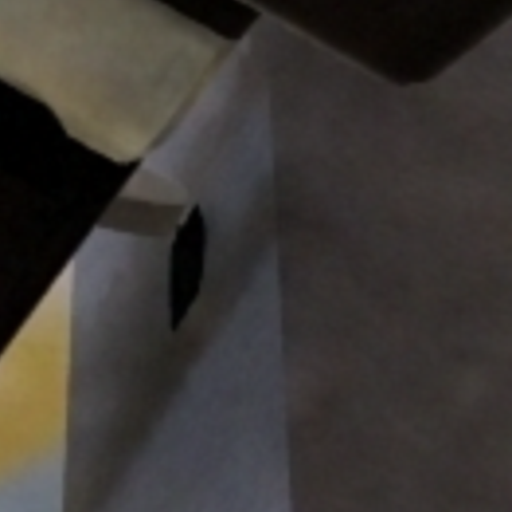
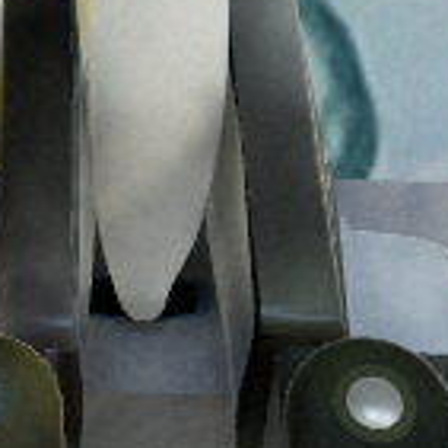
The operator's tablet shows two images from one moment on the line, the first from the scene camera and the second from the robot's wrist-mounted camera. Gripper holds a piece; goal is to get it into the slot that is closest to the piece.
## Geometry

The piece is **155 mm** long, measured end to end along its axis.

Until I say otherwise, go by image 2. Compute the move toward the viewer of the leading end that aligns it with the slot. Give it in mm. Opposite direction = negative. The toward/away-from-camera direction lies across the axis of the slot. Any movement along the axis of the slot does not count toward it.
-2.6
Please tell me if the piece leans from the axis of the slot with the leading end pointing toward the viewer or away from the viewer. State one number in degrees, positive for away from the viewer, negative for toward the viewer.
-5
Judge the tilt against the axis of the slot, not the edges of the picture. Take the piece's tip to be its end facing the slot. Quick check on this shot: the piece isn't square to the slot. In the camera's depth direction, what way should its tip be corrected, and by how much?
Away from the camera, 5°
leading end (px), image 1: (179, 214)
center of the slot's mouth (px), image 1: (187, 262)
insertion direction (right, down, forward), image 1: [0.91, 0.42, 0.03]
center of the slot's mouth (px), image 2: (139, 299)
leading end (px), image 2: (141, 309)
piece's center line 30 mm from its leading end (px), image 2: (156, 67)
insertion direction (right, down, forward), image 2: [0.02, 0.79, 0.61]
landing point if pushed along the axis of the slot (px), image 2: (141, 322)
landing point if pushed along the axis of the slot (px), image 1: (208, 228)
